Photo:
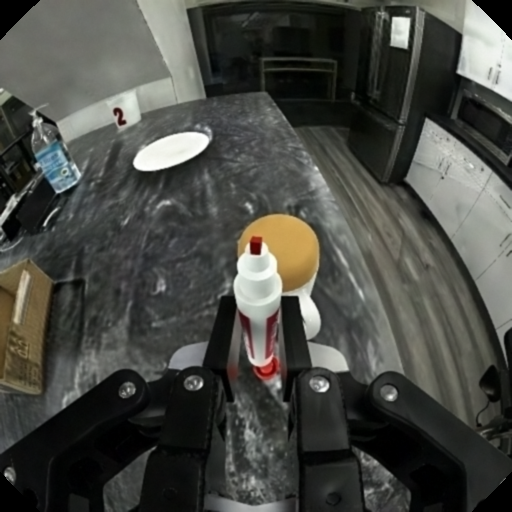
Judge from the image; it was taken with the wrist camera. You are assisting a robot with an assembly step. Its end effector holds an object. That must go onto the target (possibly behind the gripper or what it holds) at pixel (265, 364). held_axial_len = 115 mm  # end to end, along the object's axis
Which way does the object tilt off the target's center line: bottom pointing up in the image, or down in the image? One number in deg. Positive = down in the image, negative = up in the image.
3
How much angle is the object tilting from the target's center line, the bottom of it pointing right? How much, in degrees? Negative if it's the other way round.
-2
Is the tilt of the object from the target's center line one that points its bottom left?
yes
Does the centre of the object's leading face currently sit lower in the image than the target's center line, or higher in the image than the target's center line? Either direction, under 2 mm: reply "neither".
higher
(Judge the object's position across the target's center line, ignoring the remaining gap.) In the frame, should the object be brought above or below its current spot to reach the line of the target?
Below
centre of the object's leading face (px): [260, 355]
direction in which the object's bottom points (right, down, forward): [0.03, 0.64, 0.77]
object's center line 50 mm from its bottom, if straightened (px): [256, 334]
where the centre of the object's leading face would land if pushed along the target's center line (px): [260, 355]
